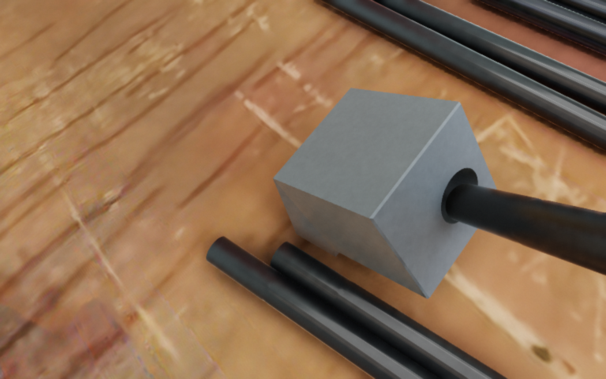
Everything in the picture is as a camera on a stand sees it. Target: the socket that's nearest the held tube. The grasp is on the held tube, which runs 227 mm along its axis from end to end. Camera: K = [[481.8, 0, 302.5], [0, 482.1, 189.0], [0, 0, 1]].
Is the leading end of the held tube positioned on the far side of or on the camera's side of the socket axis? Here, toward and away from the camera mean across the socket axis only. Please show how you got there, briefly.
Leading end at (463, 202), socket at (460, 196)
Gap along the axis ≈ 2.2 mm
Pushed straight in, it lands at (456, 200)
Its miss has a component of 2.1 px towards the camera
Scale that way ≈ 1.95 px/mm
Offset = 2.1 / 1.95 = 1.1 mm
Answer: Camera's side
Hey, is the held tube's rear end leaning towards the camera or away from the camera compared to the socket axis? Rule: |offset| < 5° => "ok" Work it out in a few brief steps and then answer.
If it were straight, the held tube would be seen about 58° from end-on
It's seen about 34° from end-on
Its rear end leans 58 - 34 = 24° towards the camera, so its leading end points away from the camera
Answer: Towards
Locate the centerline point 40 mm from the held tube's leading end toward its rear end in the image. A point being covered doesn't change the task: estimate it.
(573, 233)
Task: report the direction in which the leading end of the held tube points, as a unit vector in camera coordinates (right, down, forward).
[-0.24, -0.14, 0.96]
